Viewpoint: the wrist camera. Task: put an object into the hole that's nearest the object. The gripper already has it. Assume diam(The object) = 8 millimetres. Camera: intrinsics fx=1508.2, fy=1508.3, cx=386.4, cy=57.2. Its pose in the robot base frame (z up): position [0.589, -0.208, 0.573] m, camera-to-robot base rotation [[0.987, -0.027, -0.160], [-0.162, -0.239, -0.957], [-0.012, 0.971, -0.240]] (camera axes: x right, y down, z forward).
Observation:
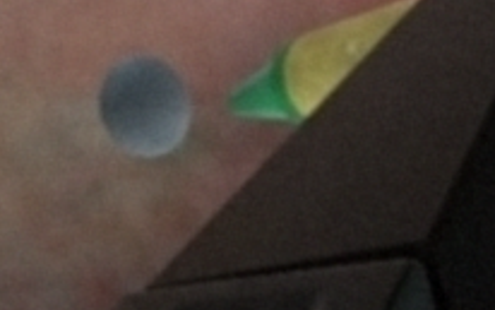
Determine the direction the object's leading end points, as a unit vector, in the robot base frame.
[-0.73, -0.69, 0.00]
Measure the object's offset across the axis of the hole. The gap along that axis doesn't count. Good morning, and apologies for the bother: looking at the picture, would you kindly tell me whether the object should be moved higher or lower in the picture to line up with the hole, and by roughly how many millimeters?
Higher, by 2.4 mm
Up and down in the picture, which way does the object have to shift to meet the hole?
Up
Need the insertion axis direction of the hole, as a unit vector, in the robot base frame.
[-0.72, -0.70, 0.00]
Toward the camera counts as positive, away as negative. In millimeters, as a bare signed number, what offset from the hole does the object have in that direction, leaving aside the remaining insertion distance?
-6.9
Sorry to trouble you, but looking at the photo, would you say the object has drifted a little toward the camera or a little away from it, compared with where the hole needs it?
away
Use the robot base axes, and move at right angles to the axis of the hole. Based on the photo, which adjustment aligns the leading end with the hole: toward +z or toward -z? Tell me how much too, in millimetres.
0.6 mm +z
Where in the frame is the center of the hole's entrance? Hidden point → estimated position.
[145, 105]
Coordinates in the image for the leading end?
[235, 103]
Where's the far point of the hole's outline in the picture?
[188, 92]
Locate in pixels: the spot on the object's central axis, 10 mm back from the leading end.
[296, 85]
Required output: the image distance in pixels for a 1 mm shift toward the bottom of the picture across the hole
11.0
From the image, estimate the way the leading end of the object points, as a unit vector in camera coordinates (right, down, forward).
[-0.61, 0.18, 0.77]
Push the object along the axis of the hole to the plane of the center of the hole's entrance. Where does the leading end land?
[215, 110]
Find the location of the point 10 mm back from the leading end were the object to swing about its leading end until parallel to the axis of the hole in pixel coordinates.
[295, 85]
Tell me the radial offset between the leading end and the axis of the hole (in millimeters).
7.3
